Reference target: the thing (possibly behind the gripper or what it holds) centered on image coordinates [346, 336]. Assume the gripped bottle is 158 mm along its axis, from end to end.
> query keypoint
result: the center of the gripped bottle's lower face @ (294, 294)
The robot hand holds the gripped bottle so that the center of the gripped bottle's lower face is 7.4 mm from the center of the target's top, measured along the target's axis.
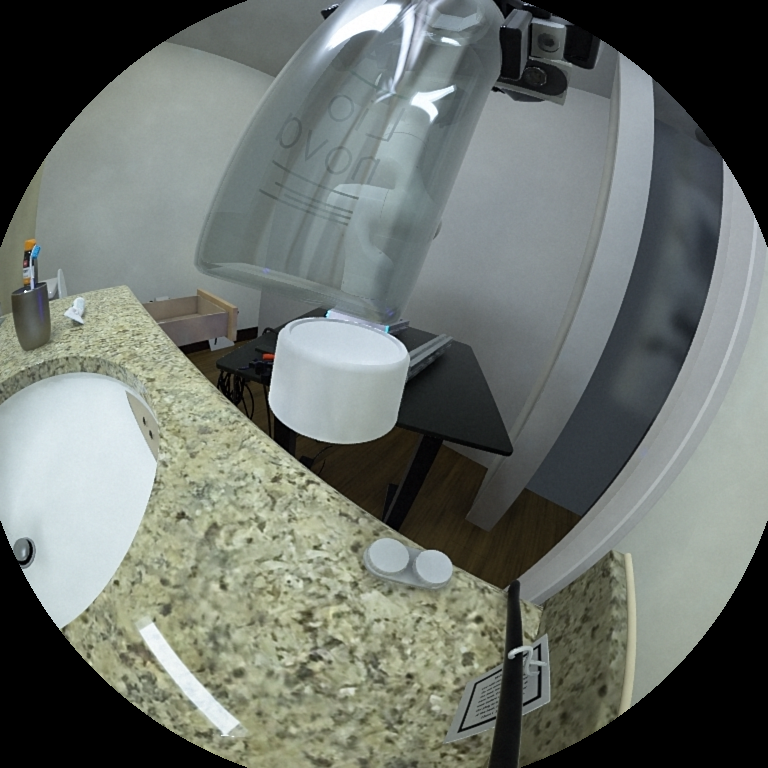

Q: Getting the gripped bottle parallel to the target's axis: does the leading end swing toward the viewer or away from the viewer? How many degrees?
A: 11° away
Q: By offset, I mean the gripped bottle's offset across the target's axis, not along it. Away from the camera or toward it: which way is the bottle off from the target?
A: away
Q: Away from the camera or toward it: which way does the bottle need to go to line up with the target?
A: toward
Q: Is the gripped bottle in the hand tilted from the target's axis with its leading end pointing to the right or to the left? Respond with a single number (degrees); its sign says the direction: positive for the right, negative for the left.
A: -8
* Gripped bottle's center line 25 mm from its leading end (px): (327, 205)
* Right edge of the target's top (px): (408, 347)
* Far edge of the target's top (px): (344, 318)
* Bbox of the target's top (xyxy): [281, 316, 410, 365]
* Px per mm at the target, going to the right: 3.9
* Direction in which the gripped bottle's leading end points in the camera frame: [-0.33, 0.91, 0.24]
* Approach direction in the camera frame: [-0.24, 0.86, 0.44]
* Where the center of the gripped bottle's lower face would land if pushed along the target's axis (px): (291, 322)
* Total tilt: 13°
